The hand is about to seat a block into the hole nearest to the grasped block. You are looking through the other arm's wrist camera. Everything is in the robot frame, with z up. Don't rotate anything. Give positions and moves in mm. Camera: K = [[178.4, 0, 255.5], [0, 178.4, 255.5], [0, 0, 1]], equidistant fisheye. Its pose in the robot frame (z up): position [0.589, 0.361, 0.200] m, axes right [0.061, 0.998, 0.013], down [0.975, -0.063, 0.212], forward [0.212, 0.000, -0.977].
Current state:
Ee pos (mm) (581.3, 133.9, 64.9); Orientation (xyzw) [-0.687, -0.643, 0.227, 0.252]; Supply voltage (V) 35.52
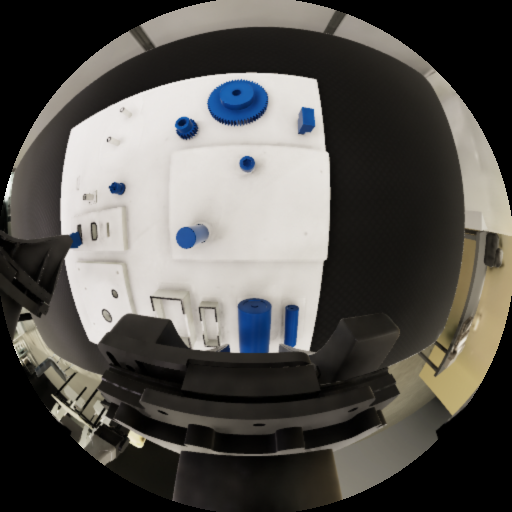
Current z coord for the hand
64.9
